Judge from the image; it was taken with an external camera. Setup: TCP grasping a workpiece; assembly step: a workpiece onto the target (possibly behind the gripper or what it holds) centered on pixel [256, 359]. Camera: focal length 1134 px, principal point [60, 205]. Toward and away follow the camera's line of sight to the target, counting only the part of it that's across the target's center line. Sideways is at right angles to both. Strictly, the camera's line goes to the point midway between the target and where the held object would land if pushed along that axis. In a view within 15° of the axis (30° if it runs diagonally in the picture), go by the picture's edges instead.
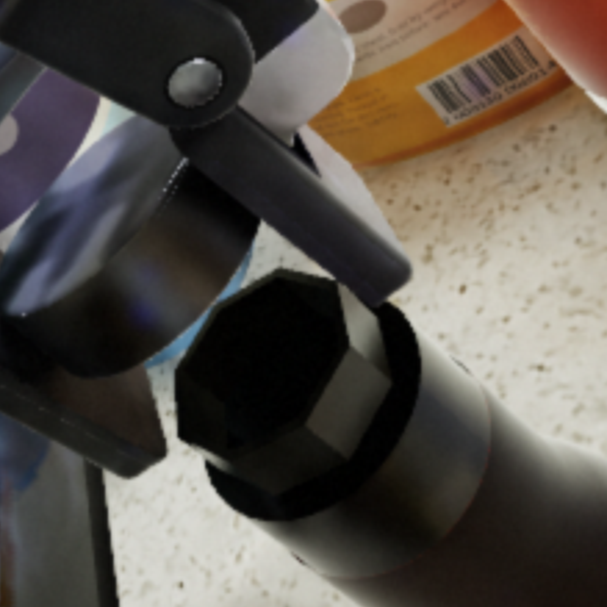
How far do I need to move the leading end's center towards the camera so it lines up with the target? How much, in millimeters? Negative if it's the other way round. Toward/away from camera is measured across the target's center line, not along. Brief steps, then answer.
Leading end at [161, 270], target at [256, 359]
Gap along the axis ≈ 15.9 mm
Pushed straight on, it lands at [243, 339]
Its miss has a component of 22.1 px farther from the camera
Scale that way ≈ 5.22 px/mm
Offset = 22.1 / 5.22 = 4.2 mm
=> 4.2

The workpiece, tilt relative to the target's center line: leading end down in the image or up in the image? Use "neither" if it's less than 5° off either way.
neither

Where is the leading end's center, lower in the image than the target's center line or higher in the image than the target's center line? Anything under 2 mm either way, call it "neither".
neither

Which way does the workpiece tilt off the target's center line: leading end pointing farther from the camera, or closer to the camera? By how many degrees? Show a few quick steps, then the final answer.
If it were straight, the workpiece would be seen about 57° from end-on
It's seen about 65° from end-on
Its back end leans 65 - 57 = 8° farther from the camera, so its leading end points closer to the camera
=> closer, 8°
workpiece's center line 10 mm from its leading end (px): [103, 216]
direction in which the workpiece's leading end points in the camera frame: [0.70, 0.64, 0.32]
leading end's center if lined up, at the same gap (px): [172, 289]
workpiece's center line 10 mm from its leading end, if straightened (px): [104, 223]
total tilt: 9°
